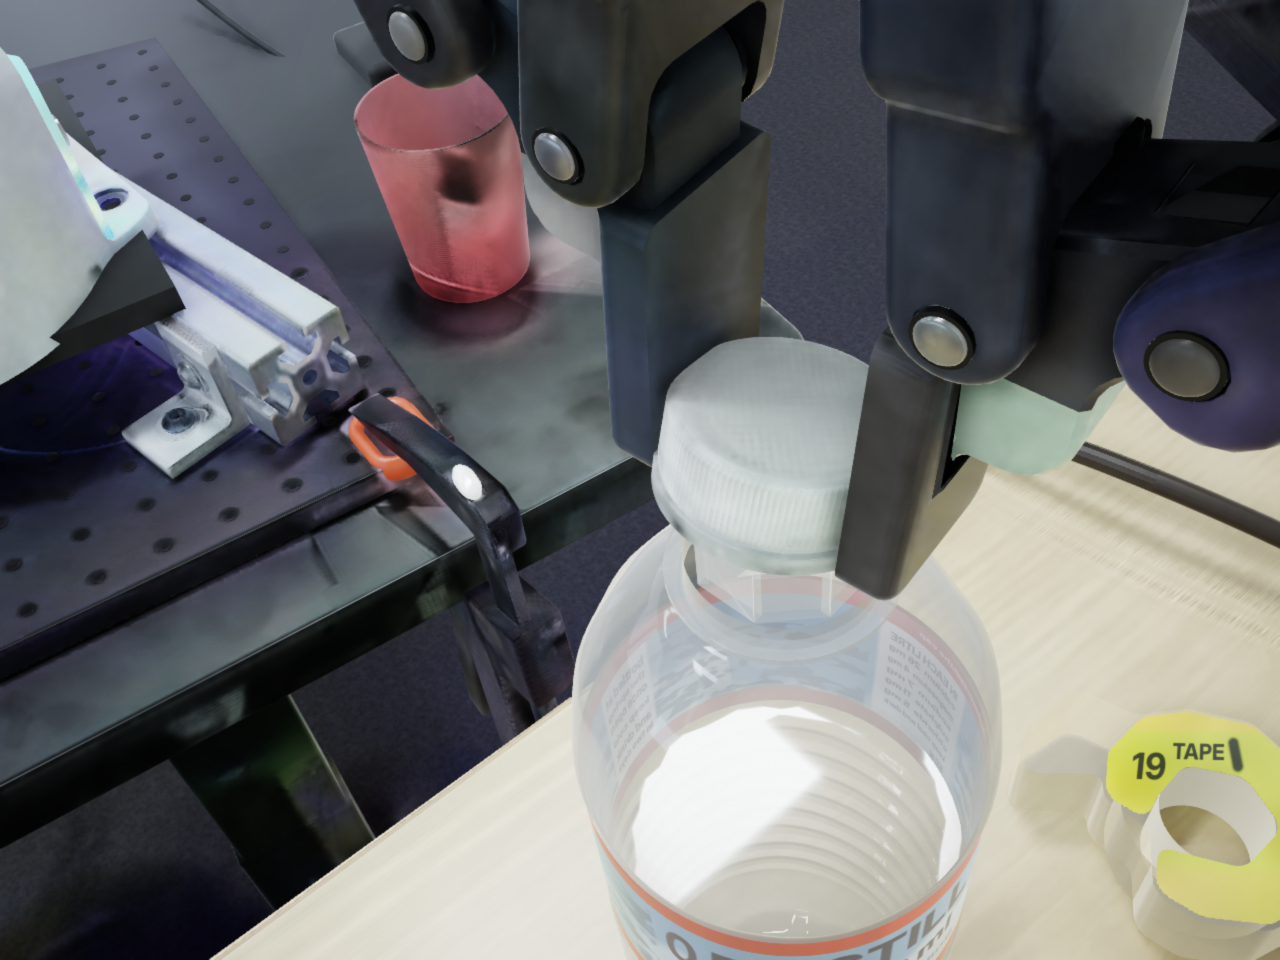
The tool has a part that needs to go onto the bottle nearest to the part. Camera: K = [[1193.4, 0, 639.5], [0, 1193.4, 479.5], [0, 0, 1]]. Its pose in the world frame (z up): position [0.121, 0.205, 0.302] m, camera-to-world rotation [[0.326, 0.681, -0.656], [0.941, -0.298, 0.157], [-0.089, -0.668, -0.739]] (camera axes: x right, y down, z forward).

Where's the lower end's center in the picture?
[773, 487]

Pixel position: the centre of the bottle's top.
[782, 504]

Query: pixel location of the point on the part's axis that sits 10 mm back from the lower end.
[787, 421]

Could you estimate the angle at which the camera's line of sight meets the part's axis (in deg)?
48.7°

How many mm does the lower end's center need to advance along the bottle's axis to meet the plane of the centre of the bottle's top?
5 mm

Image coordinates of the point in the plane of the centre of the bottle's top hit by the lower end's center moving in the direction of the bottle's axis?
[774, 513]

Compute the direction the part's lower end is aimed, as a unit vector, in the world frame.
[0.04, -0.19, -0.98]

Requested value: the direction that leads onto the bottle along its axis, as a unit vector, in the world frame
[0.00, 0.00, -1.00]

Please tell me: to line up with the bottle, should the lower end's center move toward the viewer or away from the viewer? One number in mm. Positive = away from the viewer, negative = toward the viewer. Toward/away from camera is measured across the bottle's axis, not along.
1

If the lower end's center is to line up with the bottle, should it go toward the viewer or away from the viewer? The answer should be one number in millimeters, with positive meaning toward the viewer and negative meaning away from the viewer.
-1

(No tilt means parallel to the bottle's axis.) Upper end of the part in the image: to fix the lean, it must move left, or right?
left

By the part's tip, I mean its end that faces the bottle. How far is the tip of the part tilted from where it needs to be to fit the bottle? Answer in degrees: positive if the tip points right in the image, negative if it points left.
-9.0°

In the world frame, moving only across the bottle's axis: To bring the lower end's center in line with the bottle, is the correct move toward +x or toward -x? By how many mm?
-x, 1 mm

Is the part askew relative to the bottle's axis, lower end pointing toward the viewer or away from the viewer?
Toward

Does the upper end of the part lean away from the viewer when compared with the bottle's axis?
Yes
